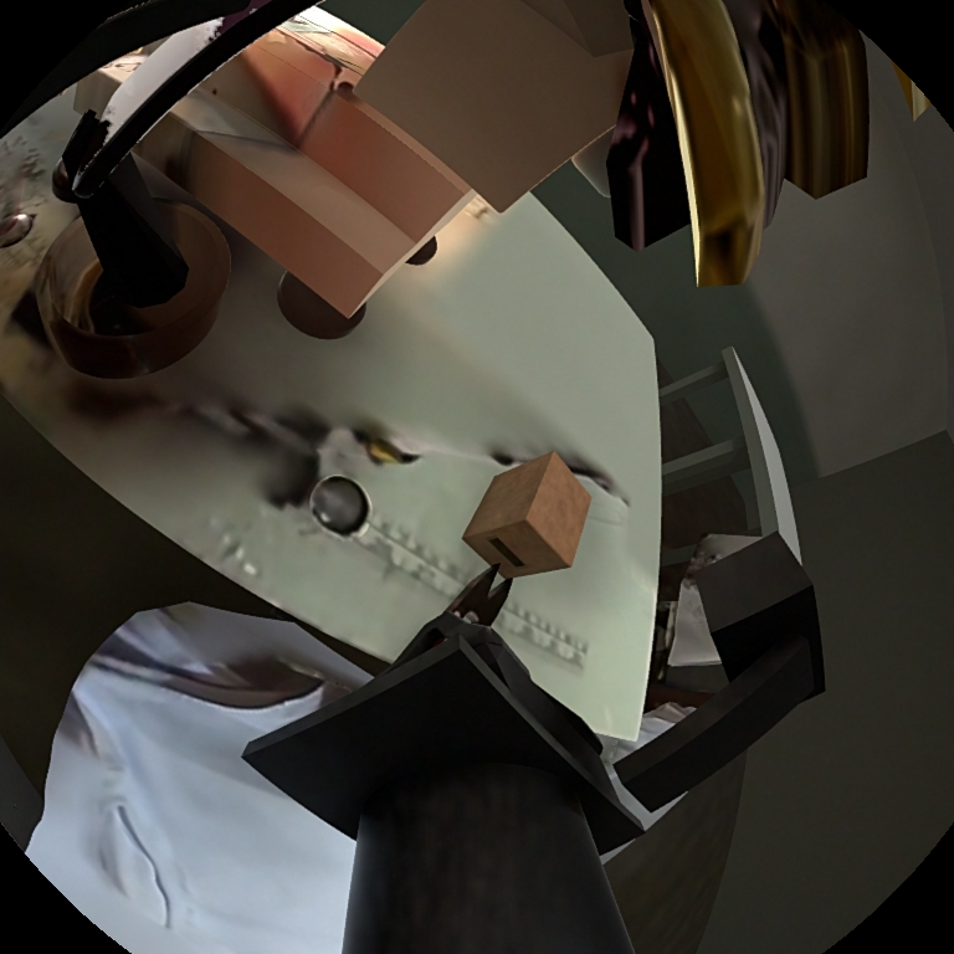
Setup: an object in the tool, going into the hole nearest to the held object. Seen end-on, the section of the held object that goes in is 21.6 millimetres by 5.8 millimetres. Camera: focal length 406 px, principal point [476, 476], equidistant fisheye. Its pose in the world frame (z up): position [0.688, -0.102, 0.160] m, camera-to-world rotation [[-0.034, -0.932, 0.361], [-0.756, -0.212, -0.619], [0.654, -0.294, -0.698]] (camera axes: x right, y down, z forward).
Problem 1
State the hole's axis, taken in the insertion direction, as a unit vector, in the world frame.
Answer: [0.84, -0.54, 0.00]
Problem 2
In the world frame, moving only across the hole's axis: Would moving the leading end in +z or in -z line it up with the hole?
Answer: +z
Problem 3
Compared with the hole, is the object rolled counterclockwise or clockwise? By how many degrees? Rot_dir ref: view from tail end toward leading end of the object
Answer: Counterclockwise, 2.7°
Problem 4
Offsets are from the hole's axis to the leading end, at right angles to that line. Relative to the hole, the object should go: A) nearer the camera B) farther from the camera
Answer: A
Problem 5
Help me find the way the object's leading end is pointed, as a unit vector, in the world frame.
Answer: [0.72, -0.69, 0.07]
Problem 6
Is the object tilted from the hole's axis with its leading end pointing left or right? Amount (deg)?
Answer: Right, 10.9°
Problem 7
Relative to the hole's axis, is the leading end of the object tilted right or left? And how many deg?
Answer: Right, 10.9°
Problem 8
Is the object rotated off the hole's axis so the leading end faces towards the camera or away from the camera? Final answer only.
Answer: Away
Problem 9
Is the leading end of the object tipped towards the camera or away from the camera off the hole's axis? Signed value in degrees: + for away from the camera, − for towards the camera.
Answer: 3.0
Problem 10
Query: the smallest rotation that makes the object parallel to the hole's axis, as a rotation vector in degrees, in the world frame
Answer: [2, 3, 11]
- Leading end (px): [504, 570]
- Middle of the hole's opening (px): [507, 553]
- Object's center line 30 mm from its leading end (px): [472, 612]
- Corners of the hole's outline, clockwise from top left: [488, 540], [497, 537], [525, 565], [516, 567]
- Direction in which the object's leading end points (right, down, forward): [0.54, -0.55, 0.64]
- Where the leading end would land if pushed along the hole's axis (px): [506, 566]
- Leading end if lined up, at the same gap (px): [505, 557]
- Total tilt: 11.3°
